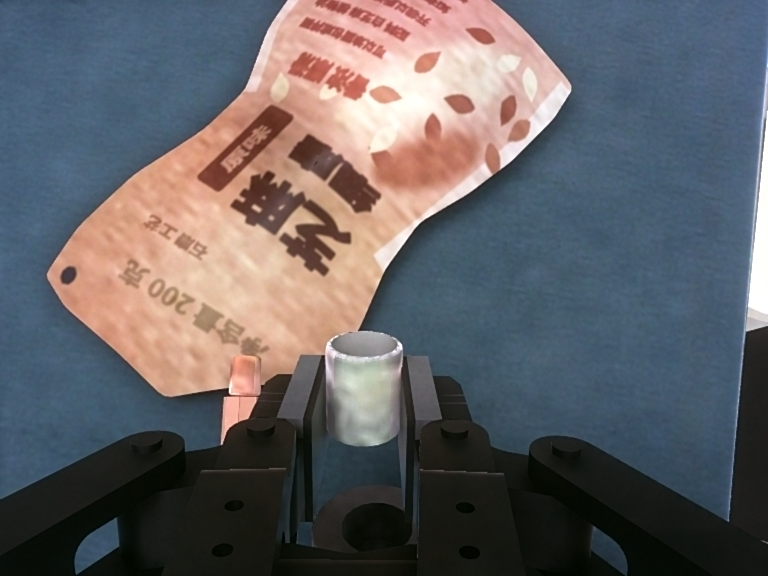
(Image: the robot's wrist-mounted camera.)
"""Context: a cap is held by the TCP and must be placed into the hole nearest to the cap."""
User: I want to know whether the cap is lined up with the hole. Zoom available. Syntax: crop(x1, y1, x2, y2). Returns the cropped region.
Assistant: crop(250, 256, 570, 576)
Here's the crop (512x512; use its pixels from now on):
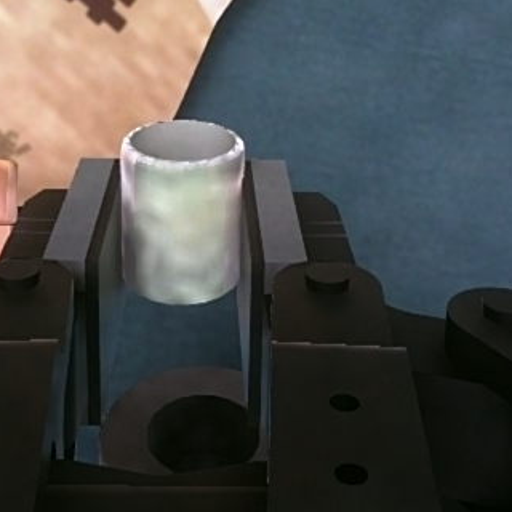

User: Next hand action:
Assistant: Swing the cap's tail end 5.5° closer to the camera, pivoting on its leading end. Move the cap 3.5 mm right and 2.3 mm farther from the camera. Then push it straight in.

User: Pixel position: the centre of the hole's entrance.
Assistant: x=203, y=433

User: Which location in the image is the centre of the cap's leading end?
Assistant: x=181, y=276

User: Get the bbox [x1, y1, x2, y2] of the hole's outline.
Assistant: [146, 394, 259, 477]

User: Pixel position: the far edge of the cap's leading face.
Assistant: x=182, y=248

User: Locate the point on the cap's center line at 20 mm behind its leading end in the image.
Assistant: x=182, y=150

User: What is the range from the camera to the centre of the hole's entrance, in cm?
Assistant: 18.1 cm

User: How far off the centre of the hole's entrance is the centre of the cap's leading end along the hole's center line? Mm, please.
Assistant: 31.8 mm

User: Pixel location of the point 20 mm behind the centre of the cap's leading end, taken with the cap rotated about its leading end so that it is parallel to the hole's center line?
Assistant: x=181, y=156

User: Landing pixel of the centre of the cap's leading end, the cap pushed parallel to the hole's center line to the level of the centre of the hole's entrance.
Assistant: x=181, y=444
